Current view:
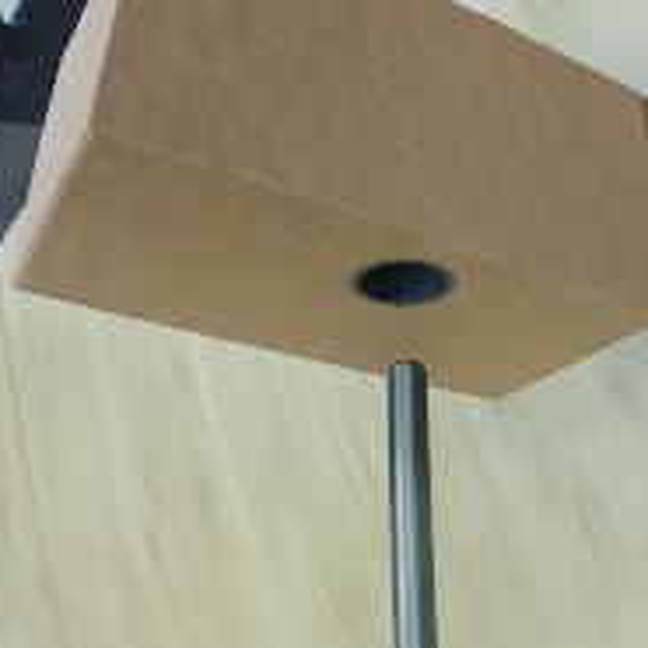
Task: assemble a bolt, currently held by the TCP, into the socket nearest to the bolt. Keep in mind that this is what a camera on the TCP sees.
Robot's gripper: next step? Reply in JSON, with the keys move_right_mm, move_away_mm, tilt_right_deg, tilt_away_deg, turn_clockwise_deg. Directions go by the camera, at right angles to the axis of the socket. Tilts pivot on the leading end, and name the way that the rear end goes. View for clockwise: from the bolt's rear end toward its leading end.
{"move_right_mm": -0.3, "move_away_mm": 3.2, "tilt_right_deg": -1, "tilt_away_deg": 1, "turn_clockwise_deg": 0}
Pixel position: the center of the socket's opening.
(403, 283)
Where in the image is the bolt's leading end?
(406, 365)
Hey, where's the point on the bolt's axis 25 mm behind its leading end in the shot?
(414, 602)
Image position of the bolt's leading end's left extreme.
(386, 365)
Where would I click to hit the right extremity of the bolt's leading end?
(427, 364)
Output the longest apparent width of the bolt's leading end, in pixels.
41 px
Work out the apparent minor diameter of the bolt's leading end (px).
16 px
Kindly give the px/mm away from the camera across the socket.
4.0
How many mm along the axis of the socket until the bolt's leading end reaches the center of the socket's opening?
11.3 mm
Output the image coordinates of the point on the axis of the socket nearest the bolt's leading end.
(404, 376)
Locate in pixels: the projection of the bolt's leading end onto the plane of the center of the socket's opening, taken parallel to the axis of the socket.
(405, 270)
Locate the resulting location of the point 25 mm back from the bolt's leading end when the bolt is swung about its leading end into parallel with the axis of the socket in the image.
(411, 602)
